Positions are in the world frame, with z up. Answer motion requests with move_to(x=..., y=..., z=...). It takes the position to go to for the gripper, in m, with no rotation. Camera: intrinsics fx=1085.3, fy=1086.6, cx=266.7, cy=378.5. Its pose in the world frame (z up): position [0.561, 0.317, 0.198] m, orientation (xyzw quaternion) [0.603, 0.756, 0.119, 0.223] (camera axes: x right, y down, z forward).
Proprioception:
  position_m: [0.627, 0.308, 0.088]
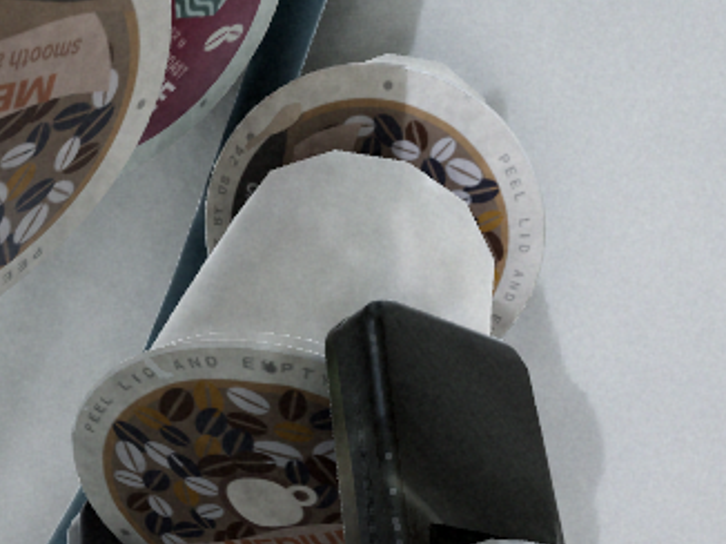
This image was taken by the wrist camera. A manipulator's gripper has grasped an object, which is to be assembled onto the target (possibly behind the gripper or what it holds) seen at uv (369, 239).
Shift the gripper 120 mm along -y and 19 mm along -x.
move_to(x=0.608, y=0.188, z=0.088)

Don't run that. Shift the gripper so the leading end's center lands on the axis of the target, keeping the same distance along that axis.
move_to(x=0.627, y=0.308, z=0.088)
